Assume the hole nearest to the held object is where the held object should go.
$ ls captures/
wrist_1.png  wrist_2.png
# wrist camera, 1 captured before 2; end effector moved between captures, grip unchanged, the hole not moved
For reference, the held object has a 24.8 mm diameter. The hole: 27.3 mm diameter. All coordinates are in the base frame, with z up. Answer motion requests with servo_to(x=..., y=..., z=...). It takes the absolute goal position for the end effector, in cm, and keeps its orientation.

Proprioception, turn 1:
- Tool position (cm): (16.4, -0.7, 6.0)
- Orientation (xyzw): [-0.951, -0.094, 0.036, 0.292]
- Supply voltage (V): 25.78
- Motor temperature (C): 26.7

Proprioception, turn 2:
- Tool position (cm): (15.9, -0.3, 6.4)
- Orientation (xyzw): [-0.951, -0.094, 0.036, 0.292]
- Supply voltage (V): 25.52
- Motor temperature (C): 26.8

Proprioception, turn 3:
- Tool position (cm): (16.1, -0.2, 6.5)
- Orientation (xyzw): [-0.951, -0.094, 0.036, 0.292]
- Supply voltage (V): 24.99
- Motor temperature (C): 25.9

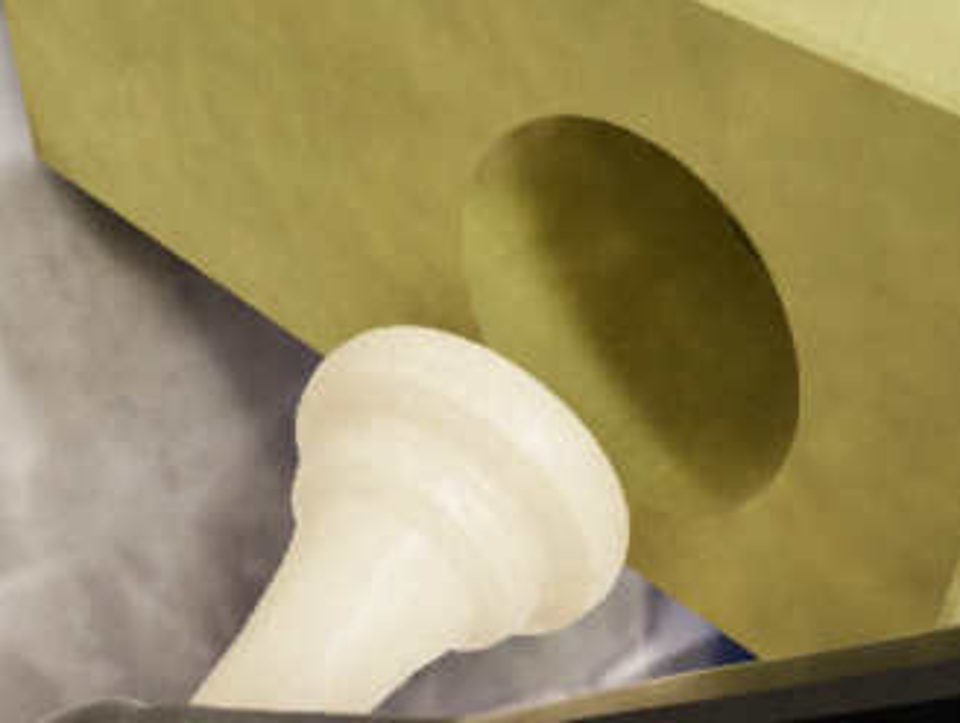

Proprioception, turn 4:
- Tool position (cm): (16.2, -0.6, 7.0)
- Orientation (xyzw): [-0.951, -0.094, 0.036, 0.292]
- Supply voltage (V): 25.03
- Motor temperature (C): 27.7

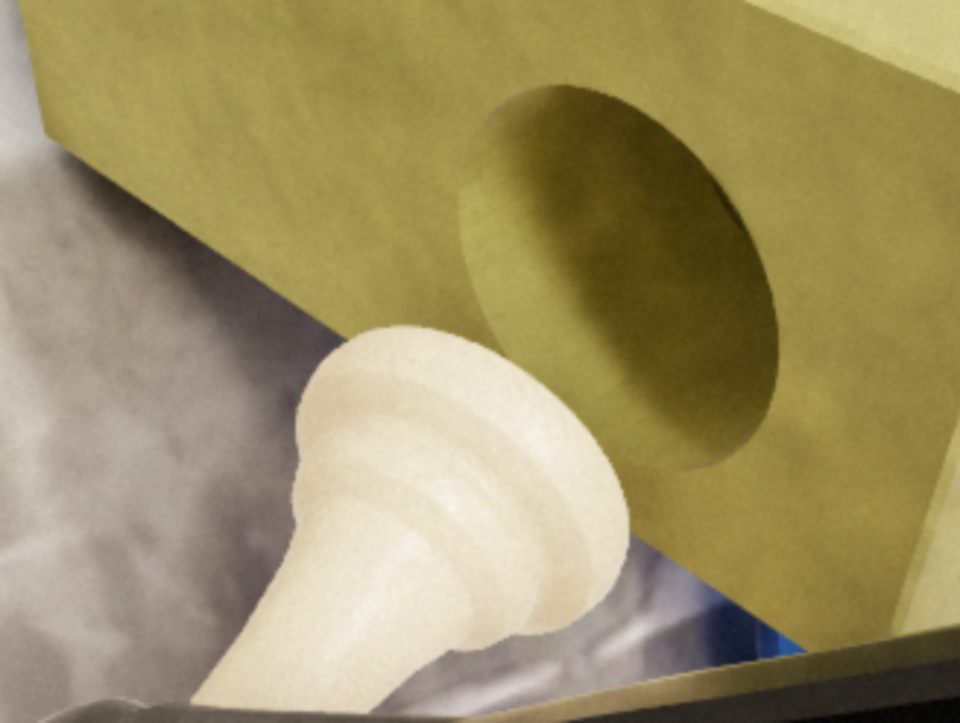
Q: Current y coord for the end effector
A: -0.6 cm
